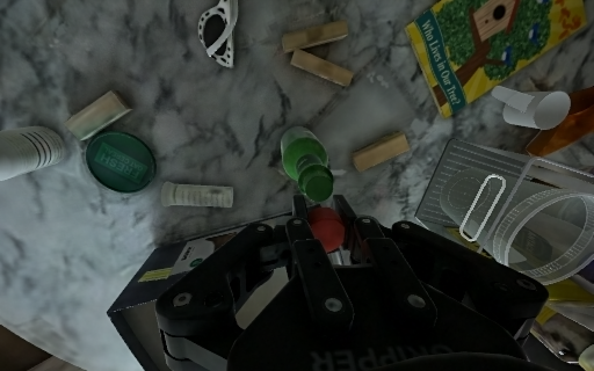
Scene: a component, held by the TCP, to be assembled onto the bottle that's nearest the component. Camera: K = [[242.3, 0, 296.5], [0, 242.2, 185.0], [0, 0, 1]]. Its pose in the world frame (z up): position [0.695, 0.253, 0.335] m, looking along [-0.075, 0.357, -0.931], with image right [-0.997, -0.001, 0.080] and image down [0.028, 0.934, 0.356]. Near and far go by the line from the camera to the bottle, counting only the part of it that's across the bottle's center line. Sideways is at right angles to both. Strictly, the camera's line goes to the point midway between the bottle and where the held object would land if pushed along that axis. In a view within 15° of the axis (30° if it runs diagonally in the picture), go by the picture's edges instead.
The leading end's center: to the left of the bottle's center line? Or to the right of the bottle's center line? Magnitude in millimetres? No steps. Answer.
6.9 mm left
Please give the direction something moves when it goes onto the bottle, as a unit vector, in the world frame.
[0.00, 0.00, -1.00]
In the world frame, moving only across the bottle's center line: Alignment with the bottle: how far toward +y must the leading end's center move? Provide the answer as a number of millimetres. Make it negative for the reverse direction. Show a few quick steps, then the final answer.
Move to the right ≈ 6.9 mm, along [-0.93, -0.36, 0.00]
Move away from the viewer ≈ -9.9 mm, along [-0.36, 0.93, 0.00]
y: 6.9 × -0.36 + -9.9 × 0.93 = -11.7 mm
So: -11.7
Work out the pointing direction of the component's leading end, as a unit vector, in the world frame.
[0.01, -0.01, -1.00]
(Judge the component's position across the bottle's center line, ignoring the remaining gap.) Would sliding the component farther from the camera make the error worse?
Yes
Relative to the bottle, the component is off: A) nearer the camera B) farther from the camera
B
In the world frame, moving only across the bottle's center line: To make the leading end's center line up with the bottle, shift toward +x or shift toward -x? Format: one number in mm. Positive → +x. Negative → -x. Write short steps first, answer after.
Move to the right ≈ 6.9 mm, along [-0.93, -0.36, 0.00]
Move away from the viewer ≈ -9.9 mm, along [-0.36, 0.93, 0.00]
x: 6.9 × -0.93 + -9.9 × -0.36 = -2.9 mm
So: -2.9
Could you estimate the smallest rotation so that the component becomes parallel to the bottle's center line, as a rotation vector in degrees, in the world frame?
[0, 0, 0]
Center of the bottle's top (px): (319, 189)
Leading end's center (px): (321, 223)
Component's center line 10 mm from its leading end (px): (324, 231)
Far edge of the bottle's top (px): (323, 201)
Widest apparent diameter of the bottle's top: 28 px
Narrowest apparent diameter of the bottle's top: 26 px
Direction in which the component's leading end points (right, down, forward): [-0.09, -0.36, 0.93]
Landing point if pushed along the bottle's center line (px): (315, 204)
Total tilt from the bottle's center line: 1°
